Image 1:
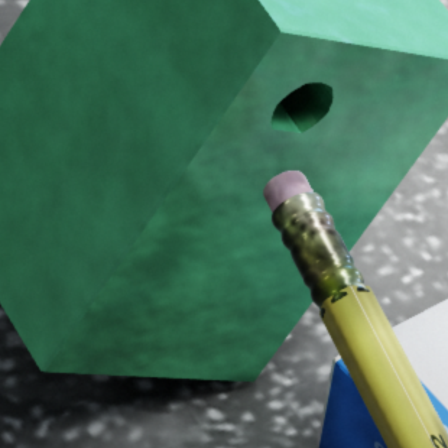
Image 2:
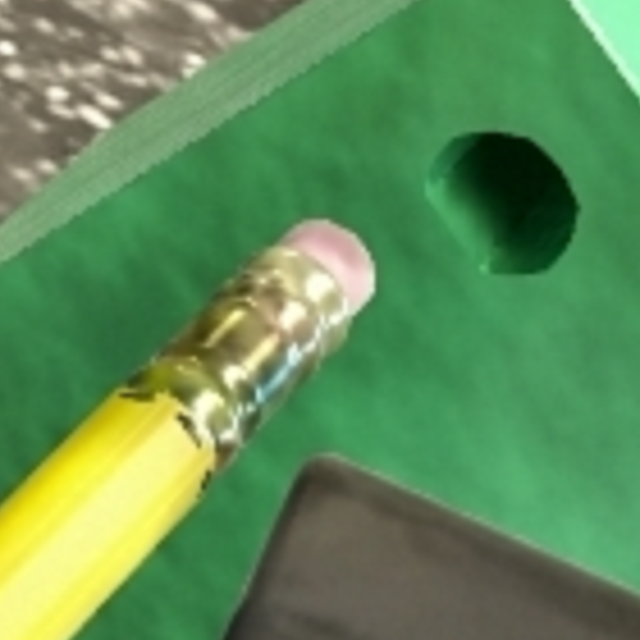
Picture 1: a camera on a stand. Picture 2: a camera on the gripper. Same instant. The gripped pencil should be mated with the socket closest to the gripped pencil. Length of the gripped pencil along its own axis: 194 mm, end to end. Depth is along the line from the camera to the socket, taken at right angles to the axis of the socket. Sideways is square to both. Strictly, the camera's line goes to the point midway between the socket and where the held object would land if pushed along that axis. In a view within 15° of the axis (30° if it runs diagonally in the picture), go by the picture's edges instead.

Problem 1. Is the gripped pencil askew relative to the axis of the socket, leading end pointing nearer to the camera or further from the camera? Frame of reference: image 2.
nearer

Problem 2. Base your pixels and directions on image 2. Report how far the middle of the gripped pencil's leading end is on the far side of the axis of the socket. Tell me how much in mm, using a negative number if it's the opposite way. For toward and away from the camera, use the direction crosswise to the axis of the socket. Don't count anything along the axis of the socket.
6.2

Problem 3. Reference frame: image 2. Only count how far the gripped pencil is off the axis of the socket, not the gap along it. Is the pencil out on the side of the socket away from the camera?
Yes

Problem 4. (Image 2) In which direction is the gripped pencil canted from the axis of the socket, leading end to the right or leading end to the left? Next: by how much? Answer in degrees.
0.1° right
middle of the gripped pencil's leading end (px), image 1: (282, 181)
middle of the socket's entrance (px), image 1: (302, 109)
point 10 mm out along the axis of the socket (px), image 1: (337, 159)
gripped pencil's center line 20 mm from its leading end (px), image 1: (344, 301)
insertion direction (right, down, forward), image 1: [-0.50, -0.66, 0.55]
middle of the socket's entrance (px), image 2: (500, 204)
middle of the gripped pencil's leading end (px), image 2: (334, 259)
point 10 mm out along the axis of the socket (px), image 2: (435, 275)
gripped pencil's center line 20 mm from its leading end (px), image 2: (158, 442)
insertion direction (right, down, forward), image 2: [0.46, -0.40, 0.79]
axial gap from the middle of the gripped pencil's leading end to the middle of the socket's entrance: 7.2 mm
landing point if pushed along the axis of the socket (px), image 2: (382, 209)
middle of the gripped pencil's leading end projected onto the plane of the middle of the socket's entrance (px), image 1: (257, 145)

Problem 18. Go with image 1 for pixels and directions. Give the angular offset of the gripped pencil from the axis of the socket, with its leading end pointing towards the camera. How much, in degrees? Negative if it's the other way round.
6.6

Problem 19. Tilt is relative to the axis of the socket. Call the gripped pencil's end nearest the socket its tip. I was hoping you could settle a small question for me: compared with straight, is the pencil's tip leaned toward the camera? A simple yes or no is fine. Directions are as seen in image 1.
Yes
